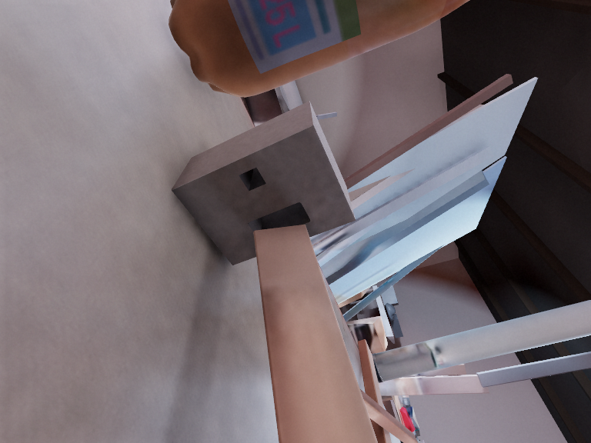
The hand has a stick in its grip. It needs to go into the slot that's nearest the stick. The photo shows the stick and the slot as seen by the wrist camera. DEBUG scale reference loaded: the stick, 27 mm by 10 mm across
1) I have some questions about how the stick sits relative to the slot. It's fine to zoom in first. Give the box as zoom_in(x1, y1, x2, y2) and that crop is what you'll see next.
zoom_in(110, 103, 450, 443)
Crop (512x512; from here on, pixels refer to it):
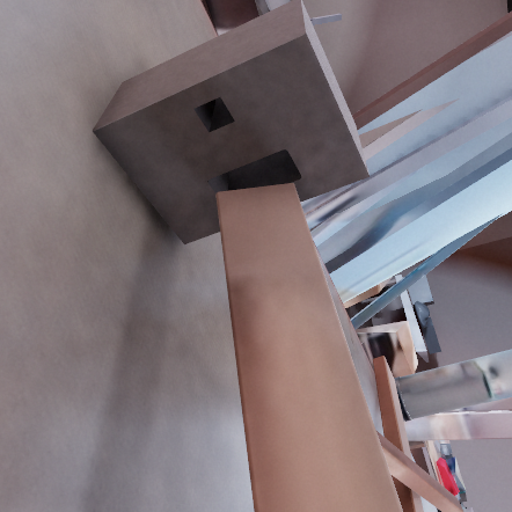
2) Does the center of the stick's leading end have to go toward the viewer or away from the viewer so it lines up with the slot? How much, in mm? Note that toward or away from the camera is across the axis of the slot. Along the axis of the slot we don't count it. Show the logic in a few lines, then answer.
Leading end at (256, 198), slot at (254, 179)
Gap along the axis ≈ 4.3 mm
Pushed straight in, it lands at (256, 191)
Its miss has a component of 11.5 px away from the viewer
Scale that way ≈ 2.29 px/mm
Offset = 11.5 / 2.29 = 5.0 mm
Answer: 5.0 mm toward
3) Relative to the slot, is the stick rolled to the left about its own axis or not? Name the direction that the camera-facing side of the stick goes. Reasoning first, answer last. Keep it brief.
Across its leading end, its midline runs from (216, 203) to (294, 193)
Matched to the slot, that would run from (221, 215) to (291, 181)
So it's rolled about 24° to the right
Answer: No
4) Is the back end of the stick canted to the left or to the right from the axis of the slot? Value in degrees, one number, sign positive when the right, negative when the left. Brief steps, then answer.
Leading end at (256, 198)
50 mm back along its center line: (283, 319)
If it were straight, that would be at (250, 319)
The difference has a component of 33.0 px to the right
At about 3.83 px/mm, that's 33.0 / 3.83 = 8.6 mm
Its back end leans asin(8.6 / 50) = 10° that way, so its leading end points to the left
Answer: 10
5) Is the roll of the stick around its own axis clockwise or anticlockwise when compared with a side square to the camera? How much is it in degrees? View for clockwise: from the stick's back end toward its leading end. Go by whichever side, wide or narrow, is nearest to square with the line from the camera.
7° clockwise
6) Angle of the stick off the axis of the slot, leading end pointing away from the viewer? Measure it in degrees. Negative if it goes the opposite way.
-1
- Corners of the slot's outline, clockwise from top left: (206, 180), (286, 148), (302, 178), (225, 207)
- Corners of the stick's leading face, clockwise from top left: (215, 192), (294, 182), (294, 204), (218, 214)
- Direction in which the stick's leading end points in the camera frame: [-0.18, -0.60, 0.78]
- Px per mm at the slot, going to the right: 2.9
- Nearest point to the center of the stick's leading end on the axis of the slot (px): (254, 186)
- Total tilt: 10°
